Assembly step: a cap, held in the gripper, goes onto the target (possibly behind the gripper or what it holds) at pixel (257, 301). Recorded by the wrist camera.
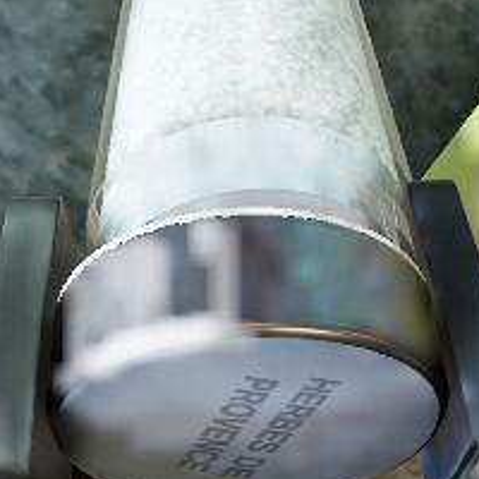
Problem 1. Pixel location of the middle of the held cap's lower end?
[243, 330]

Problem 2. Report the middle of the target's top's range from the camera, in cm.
9.8 cm

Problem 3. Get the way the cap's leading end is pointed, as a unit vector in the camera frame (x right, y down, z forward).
[-0.05, -0.63, 0.77]

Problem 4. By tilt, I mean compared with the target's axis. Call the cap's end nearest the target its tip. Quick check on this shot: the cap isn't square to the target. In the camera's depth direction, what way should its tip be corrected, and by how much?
Away from the camera, 3°

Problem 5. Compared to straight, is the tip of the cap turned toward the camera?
Yes

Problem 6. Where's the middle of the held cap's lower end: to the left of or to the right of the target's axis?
Left

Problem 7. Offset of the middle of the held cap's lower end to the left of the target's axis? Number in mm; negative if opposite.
+2

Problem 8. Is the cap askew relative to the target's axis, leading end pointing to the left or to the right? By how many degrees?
0°

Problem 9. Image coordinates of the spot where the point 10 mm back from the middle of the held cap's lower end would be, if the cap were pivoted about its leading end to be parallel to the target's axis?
[247, 401]

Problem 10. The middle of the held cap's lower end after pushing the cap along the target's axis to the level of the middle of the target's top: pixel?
[241, 302]
